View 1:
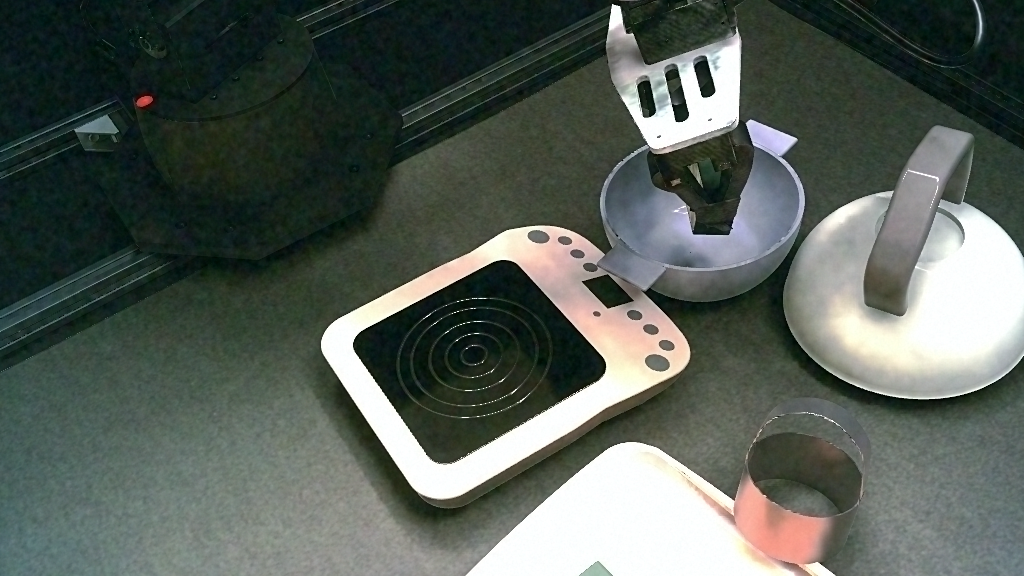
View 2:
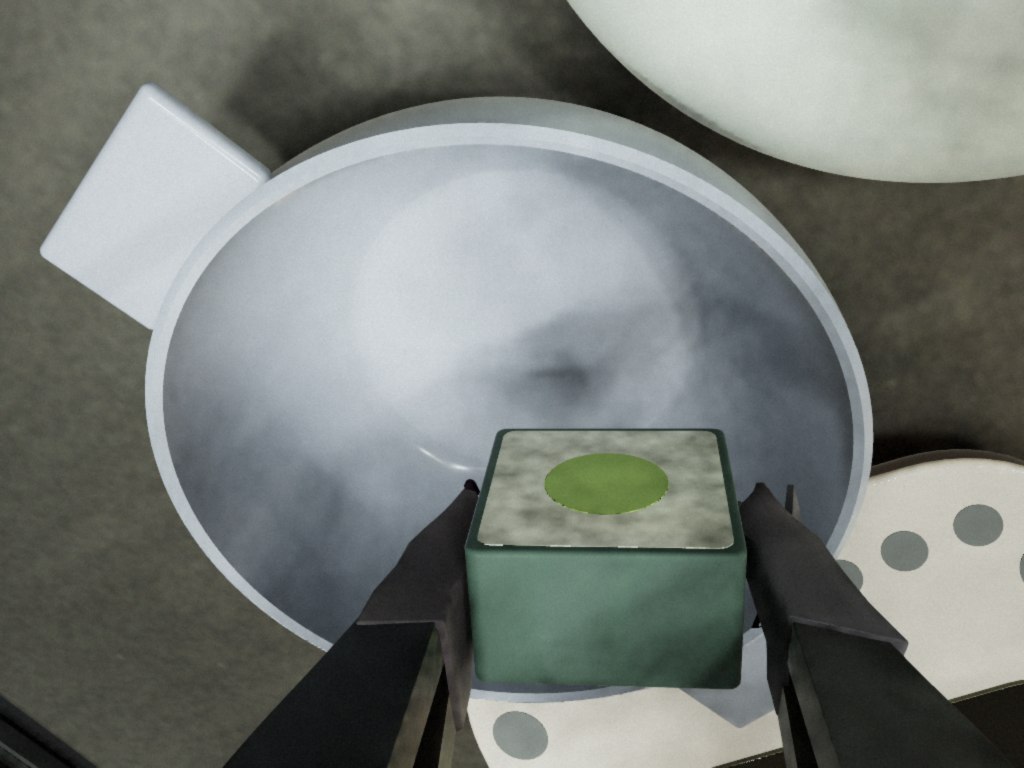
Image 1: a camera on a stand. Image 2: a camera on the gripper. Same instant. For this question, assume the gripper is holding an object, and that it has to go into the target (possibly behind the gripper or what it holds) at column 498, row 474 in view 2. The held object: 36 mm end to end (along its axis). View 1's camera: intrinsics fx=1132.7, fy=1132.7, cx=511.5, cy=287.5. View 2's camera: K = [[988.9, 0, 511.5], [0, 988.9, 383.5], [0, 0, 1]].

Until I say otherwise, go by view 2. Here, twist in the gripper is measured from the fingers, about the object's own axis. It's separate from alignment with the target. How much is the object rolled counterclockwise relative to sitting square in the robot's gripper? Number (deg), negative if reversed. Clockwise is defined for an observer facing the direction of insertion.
0

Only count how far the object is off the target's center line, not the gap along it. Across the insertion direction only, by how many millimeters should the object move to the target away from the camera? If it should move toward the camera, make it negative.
+2.3 mm

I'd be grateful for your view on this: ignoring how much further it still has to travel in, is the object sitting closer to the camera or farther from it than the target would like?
closer

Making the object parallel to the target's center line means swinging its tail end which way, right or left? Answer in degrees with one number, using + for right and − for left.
2

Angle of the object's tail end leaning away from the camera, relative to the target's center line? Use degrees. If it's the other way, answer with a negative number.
-11

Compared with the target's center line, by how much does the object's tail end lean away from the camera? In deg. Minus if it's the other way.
-11
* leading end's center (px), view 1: (706, 214)
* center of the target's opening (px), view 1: (700, 197)
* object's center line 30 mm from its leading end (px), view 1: (715, 176)
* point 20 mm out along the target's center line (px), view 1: (700, 172)
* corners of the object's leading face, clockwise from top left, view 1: (683, 194), (718, 194), (729, 236), (692, 235)
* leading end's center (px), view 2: (609, 485)
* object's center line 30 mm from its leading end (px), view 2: (605, 593)
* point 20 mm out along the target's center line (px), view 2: (485, 558)
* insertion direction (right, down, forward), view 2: [0.09, -0.56, 0.82]
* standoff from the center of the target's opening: 2.7 mm
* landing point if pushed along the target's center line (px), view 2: (610, 474)
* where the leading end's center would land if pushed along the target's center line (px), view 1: (706, 218)

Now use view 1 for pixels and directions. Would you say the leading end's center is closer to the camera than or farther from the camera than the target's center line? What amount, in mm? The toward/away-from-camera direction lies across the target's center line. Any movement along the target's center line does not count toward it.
closer, 18.5 mm
